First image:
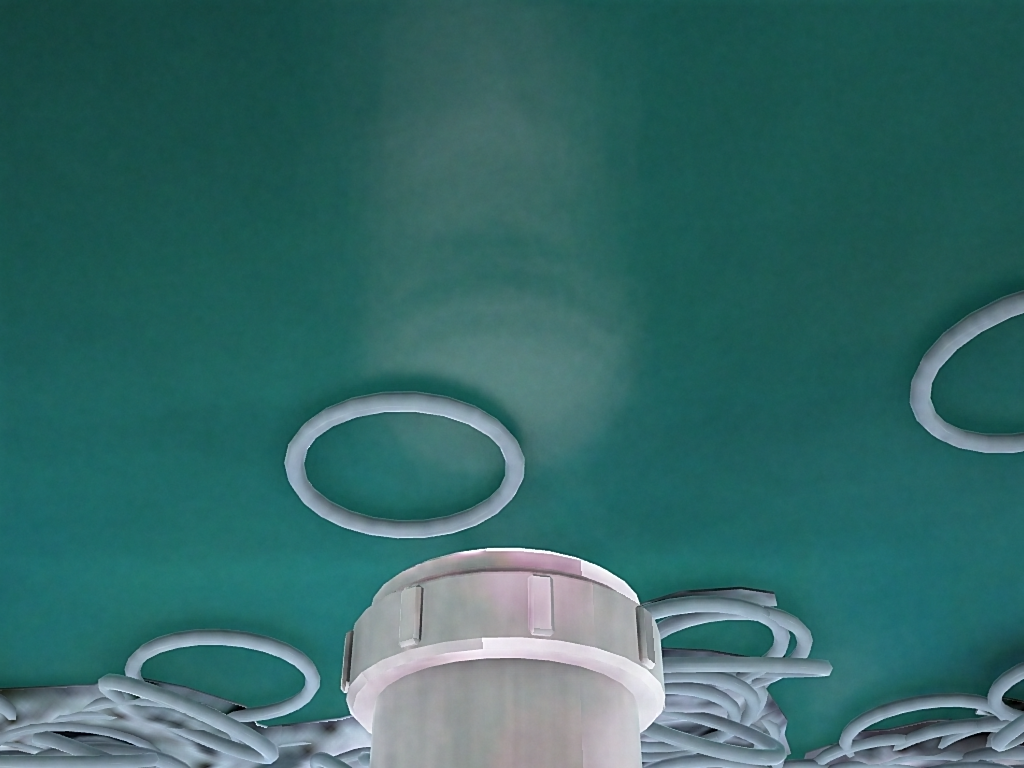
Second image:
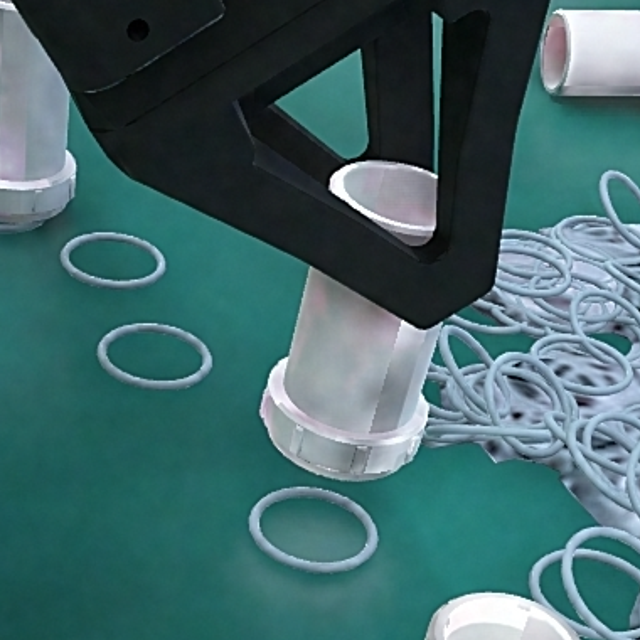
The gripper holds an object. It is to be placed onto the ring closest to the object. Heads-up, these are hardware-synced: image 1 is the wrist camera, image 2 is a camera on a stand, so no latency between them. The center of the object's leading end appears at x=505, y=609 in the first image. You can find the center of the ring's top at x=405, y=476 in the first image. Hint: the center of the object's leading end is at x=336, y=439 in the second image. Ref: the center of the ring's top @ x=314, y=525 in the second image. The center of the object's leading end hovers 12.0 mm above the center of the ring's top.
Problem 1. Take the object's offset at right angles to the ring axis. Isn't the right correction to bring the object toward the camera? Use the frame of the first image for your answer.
Yes
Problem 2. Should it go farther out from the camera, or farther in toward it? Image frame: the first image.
Farther in toward the camera, 6 mm.
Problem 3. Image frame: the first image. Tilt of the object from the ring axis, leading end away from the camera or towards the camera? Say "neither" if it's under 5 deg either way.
neither
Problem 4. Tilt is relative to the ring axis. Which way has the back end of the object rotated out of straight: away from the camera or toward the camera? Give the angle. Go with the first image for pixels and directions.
Away from the camera, 3°
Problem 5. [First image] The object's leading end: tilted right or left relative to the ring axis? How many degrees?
right, 2 deg
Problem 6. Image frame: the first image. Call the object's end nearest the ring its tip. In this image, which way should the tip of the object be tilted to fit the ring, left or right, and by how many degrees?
Left, 2 degrees
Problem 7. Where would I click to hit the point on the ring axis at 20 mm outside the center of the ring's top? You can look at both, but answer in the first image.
x=399, y=658
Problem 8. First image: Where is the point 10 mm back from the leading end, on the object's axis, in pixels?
x=505, y=707
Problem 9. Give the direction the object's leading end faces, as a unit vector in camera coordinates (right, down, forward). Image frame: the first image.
[0.00, -0.80, 0.60]
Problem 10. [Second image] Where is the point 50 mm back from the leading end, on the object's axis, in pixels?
x=403, y=196
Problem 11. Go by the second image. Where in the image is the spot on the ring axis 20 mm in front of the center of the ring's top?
x=332, y=437
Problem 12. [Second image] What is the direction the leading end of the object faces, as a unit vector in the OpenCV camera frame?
[-0.19, 0.75, 0.64]
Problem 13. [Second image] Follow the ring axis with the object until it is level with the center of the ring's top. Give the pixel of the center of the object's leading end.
x=326, y=490
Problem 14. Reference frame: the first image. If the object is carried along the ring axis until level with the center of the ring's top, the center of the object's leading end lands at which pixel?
x=502, y=508
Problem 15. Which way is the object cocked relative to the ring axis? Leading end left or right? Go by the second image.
left
